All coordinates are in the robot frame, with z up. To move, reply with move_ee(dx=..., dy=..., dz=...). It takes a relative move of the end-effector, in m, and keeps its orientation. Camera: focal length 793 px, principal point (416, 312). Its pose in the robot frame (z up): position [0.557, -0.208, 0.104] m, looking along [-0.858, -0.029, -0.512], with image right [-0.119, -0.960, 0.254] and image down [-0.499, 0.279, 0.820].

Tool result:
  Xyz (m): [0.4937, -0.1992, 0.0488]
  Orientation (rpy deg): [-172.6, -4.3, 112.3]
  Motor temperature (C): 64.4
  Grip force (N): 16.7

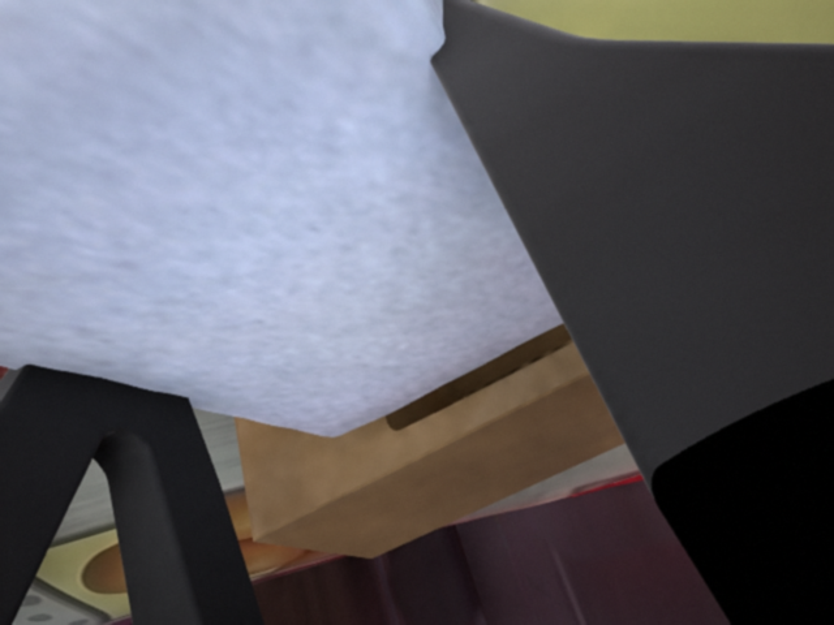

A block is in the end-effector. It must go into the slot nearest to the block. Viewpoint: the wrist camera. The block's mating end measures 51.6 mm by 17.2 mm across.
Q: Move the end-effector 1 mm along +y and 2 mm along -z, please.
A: move_ee(dx=0.0000, dy=0.0010, dz=-0.0020)

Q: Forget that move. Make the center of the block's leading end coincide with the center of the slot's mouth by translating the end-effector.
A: move_ee(dx=-0.0137, dy=-0.0083, dz=-0.0054)
